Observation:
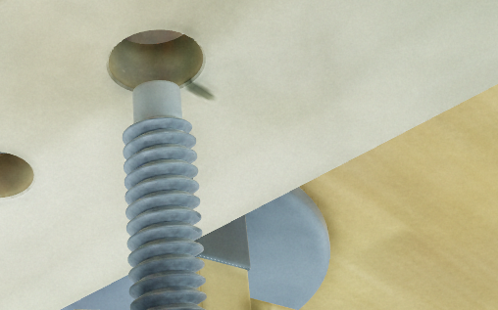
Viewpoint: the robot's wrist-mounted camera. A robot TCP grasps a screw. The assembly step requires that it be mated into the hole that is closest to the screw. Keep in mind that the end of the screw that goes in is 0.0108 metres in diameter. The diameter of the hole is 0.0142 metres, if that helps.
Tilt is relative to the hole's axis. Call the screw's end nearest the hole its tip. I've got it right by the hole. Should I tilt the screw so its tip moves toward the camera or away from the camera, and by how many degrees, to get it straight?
Tip away from the camera, 14.1°
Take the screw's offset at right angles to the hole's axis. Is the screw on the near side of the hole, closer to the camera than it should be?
No
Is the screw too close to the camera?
No.
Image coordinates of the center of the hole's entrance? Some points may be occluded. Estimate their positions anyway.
(155, 62)
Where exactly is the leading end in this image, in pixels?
(156, 89)
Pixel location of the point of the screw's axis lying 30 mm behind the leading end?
(166, 276)
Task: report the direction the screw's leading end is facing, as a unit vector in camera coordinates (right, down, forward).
[-0.01, -0.95, 0.32]
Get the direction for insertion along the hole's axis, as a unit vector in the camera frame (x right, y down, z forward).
[0.03, -0.84, 0.54]
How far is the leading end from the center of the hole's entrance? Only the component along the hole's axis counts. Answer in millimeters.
3.7 mm
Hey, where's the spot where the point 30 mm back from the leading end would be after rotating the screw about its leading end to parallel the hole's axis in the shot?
(165, 256)
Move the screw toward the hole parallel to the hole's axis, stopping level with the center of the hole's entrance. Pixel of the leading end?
(155, 70)
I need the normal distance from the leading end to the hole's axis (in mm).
1.8 mm
